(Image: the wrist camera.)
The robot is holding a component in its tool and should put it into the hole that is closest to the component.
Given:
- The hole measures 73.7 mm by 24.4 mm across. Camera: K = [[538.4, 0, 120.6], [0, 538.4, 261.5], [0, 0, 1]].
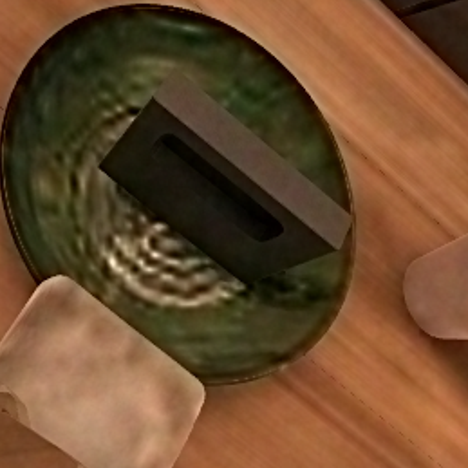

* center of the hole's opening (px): (216, 190)
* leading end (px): (130, 332)
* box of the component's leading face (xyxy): [53, 272, 202, 385]
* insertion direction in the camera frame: [0.50, -0.76, 0.41]
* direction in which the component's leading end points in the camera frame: [0.50, -0.76, 0.40]
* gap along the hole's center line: 91 mm
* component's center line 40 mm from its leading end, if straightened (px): (69, 432)
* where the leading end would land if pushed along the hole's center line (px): (235, 157)
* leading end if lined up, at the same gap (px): (119, 350)
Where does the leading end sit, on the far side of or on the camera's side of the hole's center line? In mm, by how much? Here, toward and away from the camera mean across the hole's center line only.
camera's side, 27 mm
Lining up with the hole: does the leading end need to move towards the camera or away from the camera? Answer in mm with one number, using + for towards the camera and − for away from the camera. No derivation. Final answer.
-27
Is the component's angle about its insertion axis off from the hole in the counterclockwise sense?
No.
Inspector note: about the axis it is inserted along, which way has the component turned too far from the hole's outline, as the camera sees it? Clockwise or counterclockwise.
clockwise
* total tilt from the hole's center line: 1°
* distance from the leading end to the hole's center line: 27 mm
